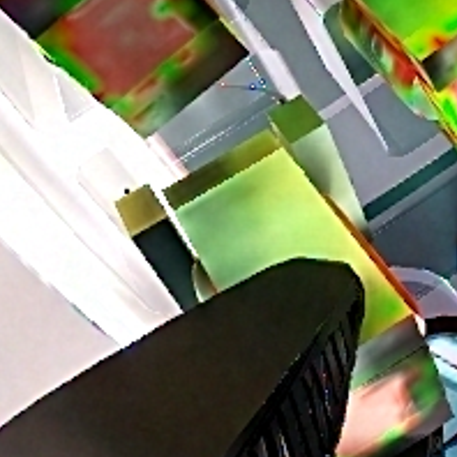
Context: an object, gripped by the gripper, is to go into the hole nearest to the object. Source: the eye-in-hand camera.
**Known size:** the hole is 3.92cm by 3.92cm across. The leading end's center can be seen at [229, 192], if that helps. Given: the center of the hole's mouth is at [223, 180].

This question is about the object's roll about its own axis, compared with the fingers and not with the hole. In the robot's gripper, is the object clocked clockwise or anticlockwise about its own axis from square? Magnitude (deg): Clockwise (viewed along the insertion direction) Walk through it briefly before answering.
Across its leading end, its midline runs from [153, 236] to [305, 147]
Square in the fingers, that would run from [157, 241] to [302, 142]
So it's rolled about 6° clockwise
Final answer: clockwise, 6°

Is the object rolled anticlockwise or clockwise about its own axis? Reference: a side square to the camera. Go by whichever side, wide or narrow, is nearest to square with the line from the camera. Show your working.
Across its leading end, its midline runs from [153, 236] to [305, 147]
Square to the camera, that would run from [155, 238] to [303, 144]
So it's rolled about 3° clockwise
Final answer: clockwise

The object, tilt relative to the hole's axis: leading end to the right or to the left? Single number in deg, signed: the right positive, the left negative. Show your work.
Leading end at [229, 192]
50 mm back along its center line: [368, 398]
If it were straight, that would be at [350, 407]
The difference has a component of 20.7 px to the right
At about 7.23 px/mm, that's 20.7 / 7.23 = 2.9 mm
Its tail end leans asin(2.9 / 50) = 3° that way, so its leading end points to the left
Final answer: -3

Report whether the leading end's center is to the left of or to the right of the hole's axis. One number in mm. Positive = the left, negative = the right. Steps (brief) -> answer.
Leading end at [229, 192], hole at [223, 180]
Gap along the axis ≈ 3.4 mm
Pushed straight in, it lands at [223, 180]
Its miss has a component of 0.1 px to the right
Scale that way ≈ 5.59 px/mm
Offset = 0.1 / 5.59 = 0.0 mm
Final answer: 0.0

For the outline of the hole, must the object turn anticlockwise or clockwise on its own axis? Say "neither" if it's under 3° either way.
anticlockwise

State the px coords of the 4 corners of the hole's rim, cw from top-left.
[69, 170], [274, 42], [357, 186], [180, 295]

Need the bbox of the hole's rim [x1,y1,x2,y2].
[69, 42, 357, 295]

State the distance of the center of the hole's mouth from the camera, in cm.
16.5 cm
